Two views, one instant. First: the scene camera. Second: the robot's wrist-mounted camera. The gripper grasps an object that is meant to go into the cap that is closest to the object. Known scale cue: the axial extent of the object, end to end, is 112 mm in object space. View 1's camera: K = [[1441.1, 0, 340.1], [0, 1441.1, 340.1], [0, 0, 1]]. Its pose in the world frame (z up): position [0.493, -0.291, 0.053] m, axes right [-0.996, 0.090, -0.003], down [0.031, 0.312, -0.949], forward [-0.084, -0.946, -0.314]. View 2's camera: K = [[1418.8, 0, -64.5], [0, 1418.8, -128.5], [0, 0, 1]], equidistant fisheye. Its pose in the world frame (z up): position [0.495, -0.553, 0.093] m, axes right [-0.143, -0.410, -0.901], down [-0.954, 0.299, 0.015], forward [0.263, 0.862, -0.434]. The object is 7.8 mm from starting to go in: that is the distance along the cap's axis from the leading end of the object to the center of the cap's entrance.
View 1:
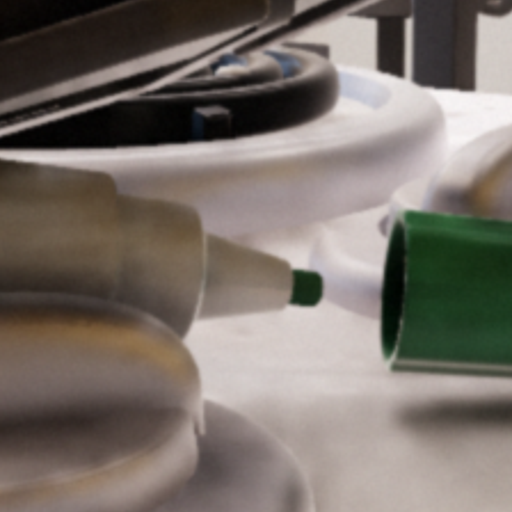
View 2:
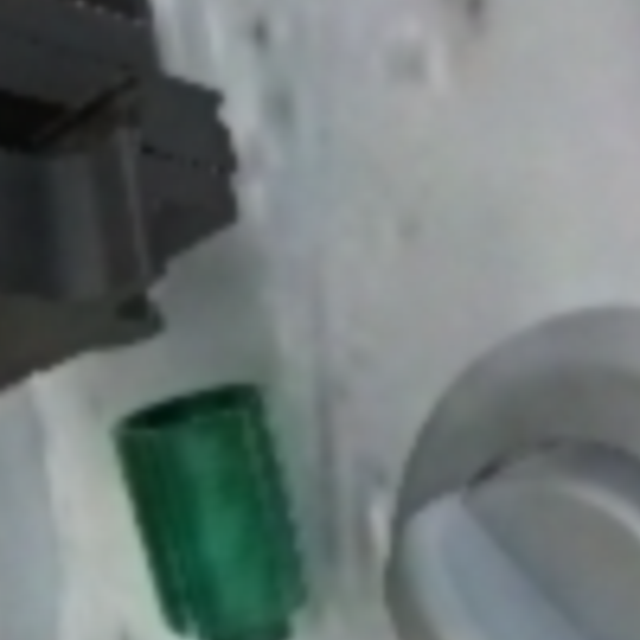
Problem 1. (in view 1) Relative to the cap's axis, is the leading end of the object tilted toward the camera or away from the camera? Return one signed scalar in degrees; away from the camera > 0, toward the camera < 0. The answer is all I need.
14

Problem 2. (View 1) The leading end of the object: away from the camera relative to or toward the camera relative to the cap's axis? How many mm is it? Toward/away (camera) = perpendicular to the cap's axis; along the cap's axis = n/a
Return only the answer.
Toward, 3 mm

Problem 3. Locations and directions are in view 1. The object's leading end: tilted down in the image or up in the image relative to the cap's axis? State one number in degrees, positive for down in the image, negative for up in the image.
2

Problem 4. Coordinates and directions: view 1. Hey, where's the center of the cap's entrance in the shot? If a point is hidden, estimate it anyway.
(392, 290)

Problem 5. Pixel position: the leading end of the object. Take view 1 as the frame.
(319, 290)

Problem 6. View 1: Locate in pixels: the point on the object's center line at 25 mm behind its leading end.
(66, 261)

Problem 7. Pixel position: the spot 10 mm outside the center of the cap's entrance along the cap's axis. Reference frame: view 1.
(294, 282)

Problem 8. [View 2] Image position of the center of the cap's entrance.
(189, 406)

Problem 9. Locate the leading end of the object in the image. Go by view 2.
(152, 337)

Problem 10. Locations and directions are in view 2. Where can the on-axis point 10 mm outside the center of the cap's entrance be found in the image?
(165, 315)

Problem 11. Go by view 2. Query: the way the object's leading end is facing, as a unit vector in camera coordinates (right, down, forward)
[0.41, 0.84, -0.36]

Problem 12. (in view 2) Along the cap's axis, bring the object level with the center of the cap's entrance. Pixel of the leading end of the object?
(170, 407)

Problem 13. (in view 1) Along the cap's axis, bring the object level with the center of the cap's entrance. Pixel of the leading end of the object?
(397, 296)

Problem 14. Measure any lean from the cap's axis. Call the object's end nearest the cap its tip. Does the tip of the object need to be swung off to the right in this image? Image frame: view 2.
No.

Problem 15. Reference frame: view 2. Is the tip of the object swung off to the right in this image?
Yes.

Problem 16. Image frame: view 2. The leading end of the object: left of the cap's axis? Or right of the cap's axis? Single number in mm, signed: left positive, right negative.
2

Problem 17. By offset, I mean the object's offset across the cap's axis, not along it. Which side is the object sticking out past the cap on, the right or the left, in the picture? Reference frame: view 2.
left

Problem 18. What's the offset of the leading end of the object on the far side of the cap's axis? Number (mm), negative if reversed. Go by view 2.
2

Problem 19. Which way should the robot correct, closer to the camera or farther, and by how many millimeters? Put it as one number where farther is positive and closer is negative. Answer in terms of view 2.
-2 mm
